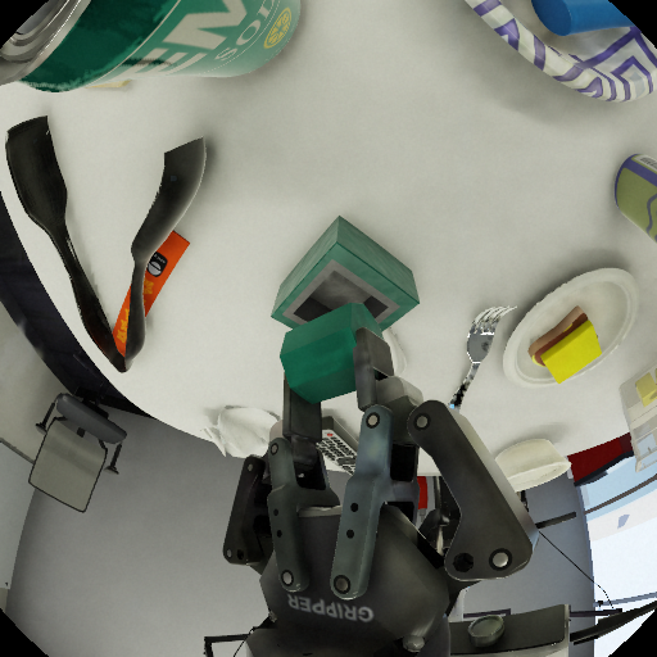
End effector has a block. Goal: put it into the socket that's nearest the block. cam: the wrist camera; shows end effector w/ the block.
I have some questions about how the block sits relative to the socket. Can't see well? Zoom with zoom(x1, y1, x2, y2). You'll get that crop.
zoom(240, 230, 420, 410)
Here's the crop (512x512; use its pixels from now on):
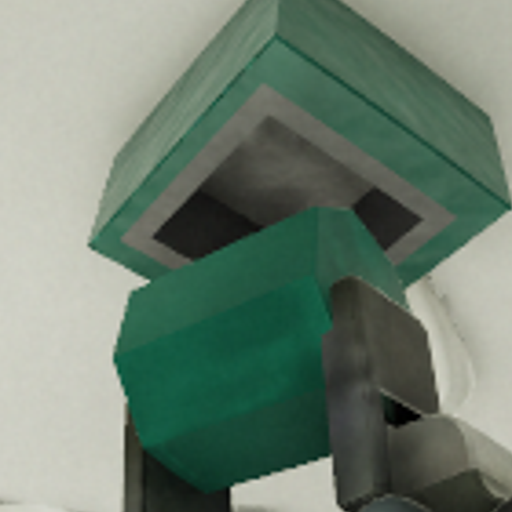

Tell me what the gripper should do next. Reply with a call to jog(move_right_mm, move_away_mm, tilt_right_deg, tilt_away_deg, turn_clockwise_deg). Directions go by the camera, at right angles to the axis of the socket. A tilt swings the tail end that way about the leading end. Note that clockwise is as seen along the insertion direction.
jog(-0.3, 0.4, 1, 2, -19)

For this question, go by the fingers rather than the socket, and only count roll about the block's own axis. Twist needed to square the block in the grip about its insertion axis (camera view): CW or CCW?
CCW

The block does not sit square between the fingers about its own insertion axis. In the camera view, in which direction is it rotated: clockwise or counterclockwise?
Clockwise

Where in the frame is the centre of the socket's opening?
(284, 228)

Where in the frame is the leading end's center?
(283, 277)

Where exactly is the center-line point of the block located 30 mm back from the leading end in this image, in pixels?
(272, 399)

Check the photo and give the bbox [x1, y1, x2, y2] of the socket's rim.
[150, 114, 423, 320]

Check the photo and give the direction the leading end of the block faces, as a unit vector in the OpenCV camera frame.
[0.09, -0.69, 0.72]

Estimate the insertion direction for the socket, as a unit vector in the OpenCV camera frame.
[0.07, -0.71, 0.70]

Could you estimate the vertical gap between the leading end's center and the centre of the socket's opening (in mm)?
15 mm

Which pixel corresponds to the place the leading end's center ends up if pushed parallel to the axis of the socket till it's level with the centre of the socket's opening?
(286, 227)
